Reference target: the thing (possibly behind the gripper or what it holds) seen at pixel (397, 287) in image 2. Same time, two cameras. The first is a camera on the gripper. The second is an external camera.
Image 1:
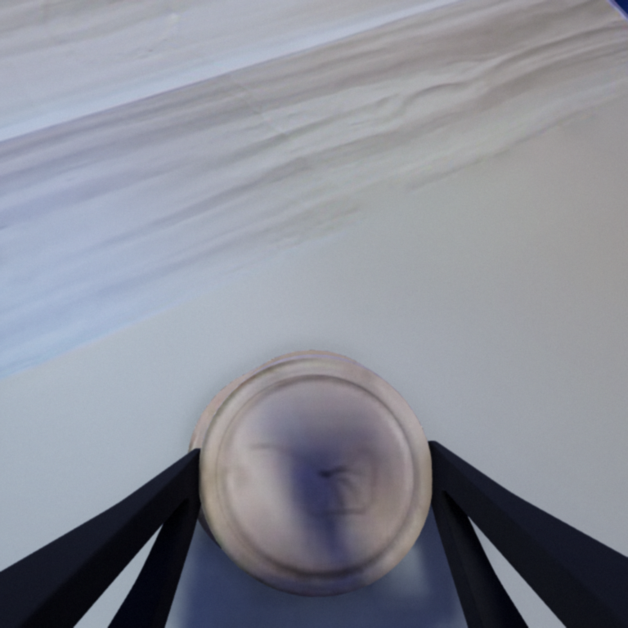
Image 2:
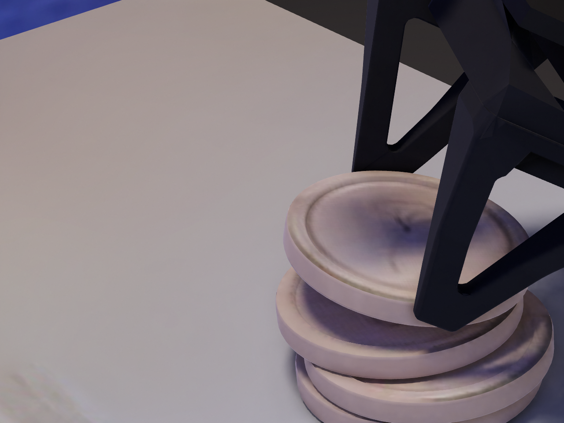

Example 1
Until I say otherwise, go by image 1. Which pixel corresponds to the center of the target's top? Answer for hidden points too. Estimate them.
(312, 447)
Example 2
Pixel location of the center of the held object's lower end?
(314, 463)
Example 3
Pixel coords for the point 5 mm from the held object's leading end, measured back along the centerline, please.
(314, 470)
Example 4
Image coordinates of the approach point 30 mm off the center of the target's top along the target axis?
(317, 466)
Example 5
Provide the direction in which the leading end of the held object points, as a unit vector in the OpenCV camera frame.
[0.02, 0.04, 1.00]
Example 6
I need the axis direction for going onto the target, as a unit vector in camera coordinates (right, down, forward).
[-0.05, 0.25, 0.97]
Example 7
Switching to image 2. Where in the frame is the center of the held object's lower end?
(406, 256)
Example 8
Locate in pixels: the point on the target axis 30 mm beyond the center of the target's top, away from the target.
(391, 204)
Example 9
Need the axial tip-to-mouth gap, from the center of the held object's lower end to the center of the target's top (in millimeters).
10.7
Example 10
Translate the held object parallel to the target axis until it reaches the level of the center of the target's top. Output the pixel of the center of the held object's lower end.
(408, 284)
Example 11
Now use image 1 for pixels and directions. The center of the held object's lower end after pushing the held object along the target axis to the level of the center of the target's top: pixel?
(313, 457)
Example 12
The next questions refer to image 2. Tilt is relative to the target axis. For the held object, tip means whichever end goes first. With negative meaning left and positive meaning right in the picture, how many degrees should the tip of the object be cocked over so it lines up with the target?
12.9°
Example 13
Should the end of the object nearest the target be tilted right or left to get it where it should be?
right
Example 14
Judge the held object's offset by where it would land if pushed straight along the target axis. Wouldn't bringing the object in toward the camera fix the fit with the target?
Yes
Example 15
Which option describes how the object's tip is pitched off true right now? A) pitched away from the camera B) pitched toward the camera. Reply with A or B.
A
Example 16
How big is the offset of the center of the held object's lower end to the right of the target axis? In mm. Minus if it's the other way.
3.4
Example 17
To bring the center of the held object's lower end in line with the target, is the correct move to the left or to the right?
left
